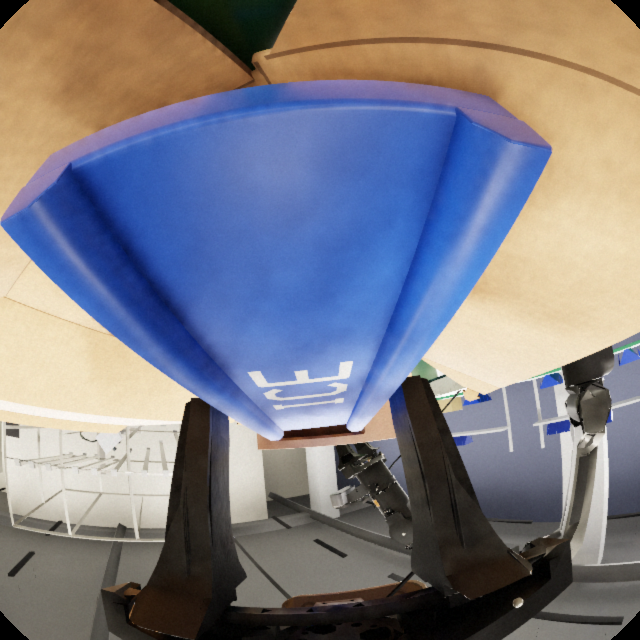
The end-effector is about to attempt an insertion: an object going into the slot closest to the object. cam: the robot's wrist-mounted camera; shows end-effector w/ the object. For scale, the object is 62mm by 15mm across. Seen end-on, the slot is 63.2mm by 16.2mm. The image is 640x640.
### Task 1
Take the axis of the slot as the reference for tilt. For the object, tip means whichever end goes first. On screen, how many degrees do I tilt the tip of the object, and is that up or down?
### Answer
9°, up
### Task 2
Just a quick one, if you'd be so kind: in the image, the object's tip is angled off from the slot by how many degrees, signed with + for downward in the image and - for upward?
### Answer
+9°
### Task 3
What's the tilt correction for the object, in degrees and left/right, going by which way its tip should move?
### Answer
2° left
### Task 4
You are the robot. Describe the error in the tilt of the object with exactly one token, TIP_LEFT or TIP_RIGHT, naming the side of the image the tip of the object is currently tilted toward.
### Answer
TIP_RIGHT
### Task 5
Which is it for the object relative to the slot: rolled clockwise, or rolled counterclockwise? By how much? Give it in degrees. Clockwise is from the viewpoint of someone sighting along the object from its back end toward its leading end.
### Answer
counterclockwise, 2°
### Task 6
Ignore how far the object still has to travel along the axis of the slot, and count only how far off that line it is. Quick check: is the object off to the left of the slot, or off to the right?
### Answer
It's off to the left.
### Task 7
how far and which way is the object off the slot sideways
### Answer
2.7 mm left
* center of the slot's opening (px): x=318, y=426
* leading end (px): x=314, y=425
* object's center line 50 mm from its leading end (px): x=311, y=411
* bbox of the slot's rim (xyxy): [272, 410, 365, 441]
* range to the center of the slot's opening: 20.9 cm
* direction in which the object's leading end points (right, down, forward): [0.02, 0.48, 0.88]
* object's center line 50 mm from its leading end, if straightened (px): x=314, y=427
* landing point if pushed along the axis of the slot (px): x=314, y=425
